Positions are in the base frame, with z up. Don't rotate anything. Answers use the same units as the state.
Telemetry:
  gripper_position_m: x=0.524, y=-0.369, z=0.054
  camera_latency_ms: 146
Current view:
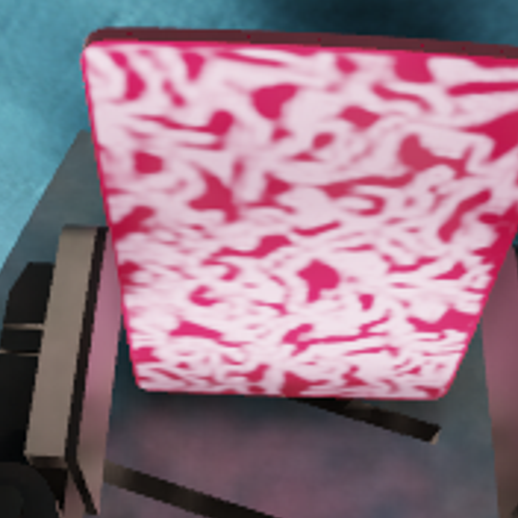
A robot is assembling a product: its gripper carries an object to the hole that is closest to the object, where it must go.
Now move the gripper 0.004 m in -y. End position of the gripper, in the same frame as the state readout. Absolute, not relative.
x=0.524, y=-0.373, z=0.054
